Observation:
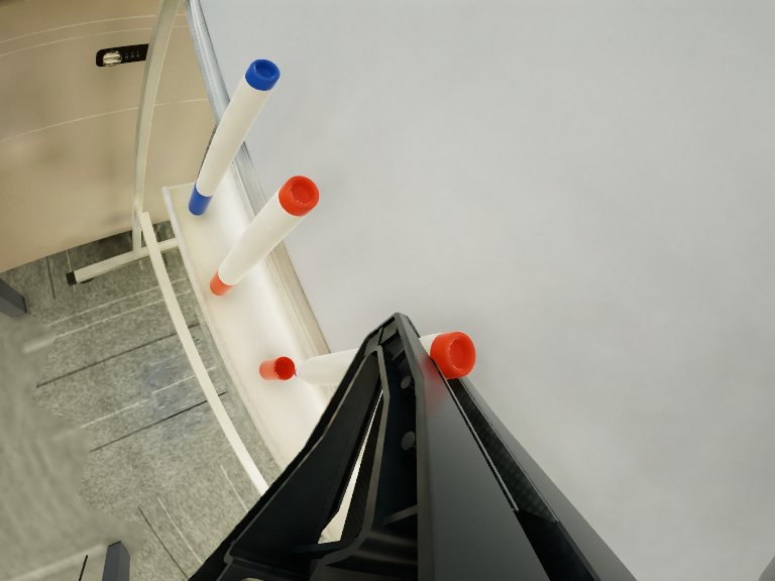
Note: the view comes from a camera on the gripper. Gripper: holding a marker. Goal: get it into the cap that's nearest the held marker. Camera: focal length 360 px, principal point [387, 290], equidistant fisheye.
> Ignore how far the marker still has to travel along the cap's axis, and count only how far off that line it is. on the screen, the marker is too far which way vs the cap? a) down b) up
a

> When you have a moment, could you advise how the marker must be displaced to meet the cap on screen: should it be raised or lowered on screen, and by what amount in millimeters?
Raised, 2.5 mm

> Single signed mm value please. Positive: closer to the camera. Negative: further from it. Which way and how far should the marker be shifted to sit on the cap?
3.5

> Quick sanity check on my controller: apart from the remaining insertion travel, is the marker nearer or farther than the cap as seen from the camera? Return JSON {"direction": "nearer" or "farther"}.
{"direction": "farther"}
